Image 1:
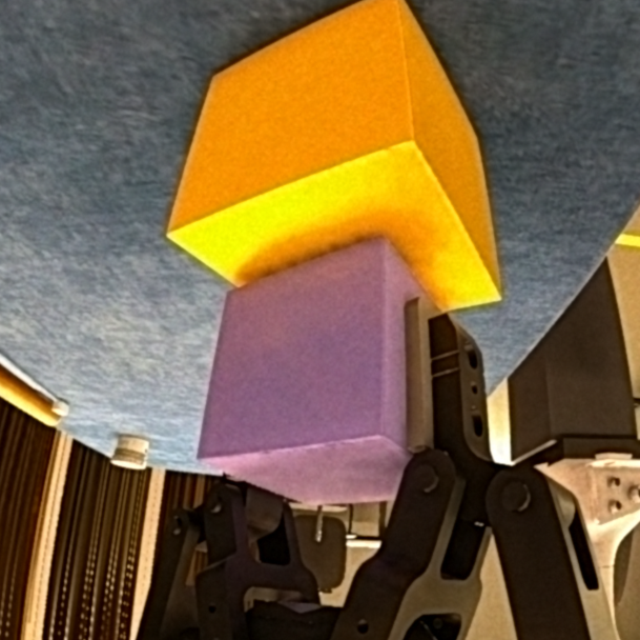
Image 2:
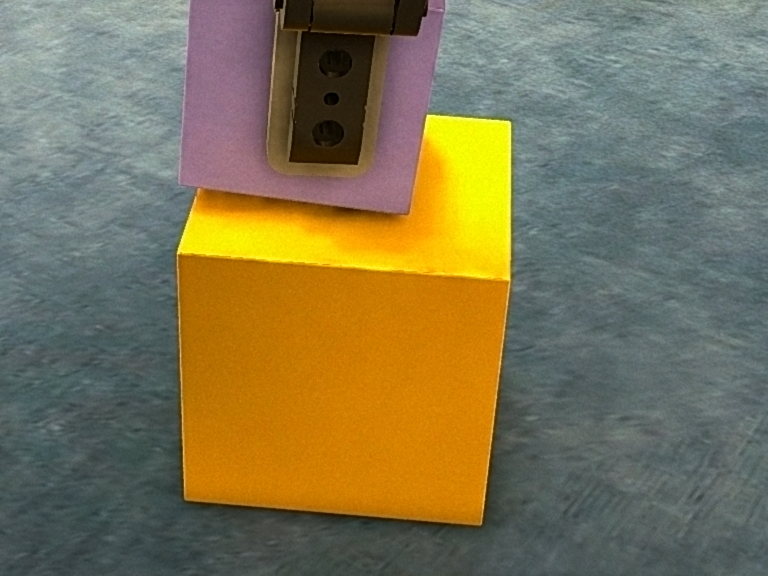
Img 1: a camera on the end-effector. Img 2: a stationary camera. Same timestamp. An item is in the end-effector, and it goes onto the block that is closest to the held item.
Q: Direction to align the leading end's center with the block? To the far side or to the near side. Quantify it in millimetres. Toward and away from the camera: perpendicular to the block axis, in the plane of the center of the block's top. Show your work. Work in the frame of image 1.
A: Image 1: leading end at (346, 311), block at (346, 267)
Image 2: leading end at (303, 139), block at (357, 181)
Let g be the gap along the axis, d the offset away from image 1's camera, and s the offset to the right in image 1
s ≈ 0.6 mm
In image 1 it looks 12.8 mm out along the axis: 0.84 g + 0.54 d = 12.8
In image 2 it looks -12.6 mm across the axis (right is positive): -0.83 d - 0.55 s = -12.6
Solving: g = 5.7 mm, d = 14.8 mm
=> 14.8 mm to the near side
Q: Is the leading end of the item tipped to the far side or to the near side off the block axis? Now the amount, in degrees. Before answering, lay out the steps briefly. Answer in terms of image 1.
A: Leading end at (346, 311)
30 mm back along its center line: (341, 407)
If it were straight, that would be at (340, 411)
The difference has a component of 3.3 px to the near side
At about 1.08 px/mm, that's 3.3 / 1.08 = 3.1 mm
Its tail end leans asin(3.1 / 30) = 6° that way, so its leading end points to the far side
=> 6° to the far side
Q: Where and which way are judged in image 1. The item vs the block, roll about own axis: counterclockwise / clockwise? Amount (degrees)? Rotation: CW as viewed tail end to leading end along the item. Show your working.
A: Across its leading end, its midline runs from (278, 331) to (425, 288)
Matched to the block, that would run from (276, 330) to (426, 290)
So it's rolled about 2° counterclockwise
=> 2° counterclockwise
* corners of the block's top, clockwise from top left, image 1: (164, 235), (415, 140), (502, 300), (307, 338)
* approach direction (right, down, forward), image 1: [0.09, -0.91, 0.40]
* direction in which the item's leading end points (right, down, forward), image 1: [0.10, -0.87, 0.49]
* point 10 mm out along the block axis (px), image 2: (358, 142)
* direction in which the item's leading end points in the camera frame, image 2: [-0.13, 0.78, 0.61]
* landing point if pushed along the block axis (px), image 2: (302, 161)
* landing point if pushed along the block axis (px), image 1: (347, 294)
